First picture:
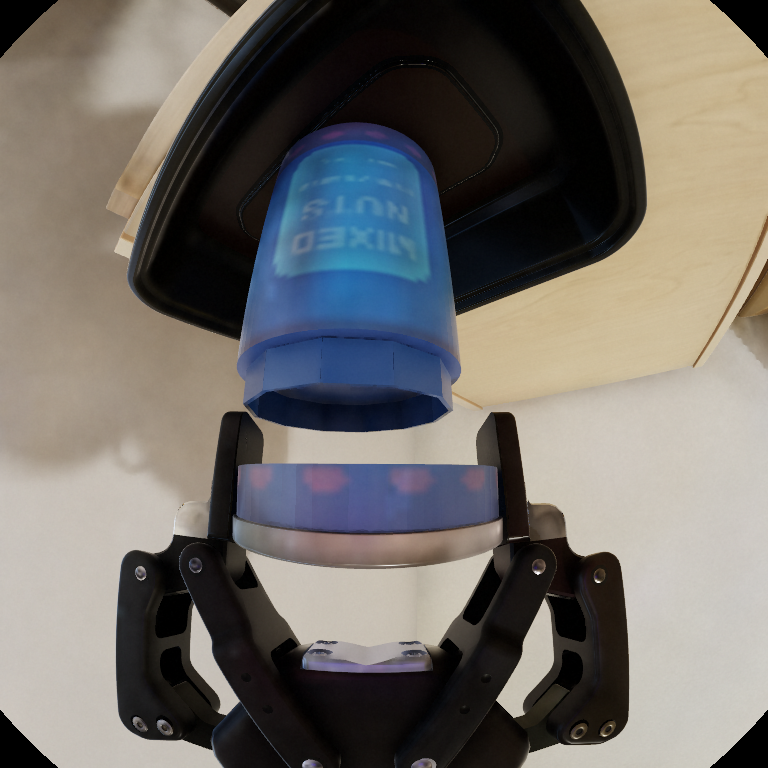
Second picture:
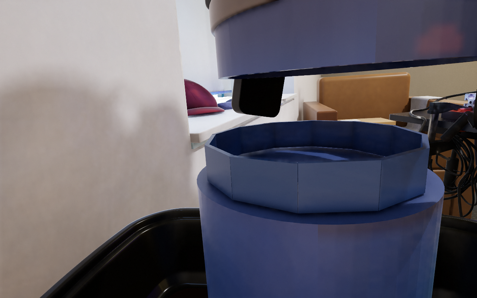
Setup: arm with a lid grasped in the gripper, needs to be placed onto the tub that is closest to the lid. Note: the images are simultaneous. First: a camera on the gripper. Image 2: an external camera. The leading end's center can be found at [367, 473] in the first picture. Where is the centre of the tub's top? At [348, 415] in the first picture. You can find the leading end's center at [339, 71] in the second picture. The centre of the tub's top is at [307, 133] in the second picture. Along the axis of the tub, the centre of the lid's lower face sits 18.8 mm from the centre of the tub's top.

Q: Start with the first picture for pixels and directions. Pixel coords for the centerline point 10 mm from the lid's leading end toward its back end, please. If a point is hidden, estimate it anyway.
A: [367, 507]
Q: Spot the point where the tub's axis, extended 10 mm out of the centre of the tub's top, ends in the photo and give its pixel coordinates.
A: [347, 446]
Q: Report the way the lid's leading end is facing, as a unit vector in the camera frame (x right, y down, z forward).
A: [0.00, -0.95, 0.30]
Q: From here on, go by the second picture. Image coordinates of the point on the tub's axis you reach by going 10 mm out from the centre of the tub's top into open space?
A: [307, 102]
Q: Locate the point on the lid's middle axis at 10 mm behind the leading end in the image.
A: [339, 35]
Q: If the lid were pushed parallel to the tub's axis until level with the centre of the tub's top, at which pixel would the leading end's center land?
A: [337, 132]
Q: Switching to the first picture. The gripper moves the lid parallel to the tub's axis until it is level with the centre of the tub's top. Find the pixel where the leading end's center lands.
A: [367, 410]
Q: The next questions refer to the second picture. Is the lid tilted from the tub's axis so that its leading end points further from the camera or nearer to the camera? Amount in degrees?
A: 0°
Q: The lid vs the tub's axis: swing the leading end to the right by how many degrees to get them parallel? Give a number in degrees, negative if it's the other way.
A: 0
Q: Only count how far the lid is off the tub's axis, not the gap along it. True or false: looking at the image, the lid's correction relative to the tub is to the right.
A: False
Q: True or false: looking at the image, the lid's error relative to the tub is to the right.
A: True
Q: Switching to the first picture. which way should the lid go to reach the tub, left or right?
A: left
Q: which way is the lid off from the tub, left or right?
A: right
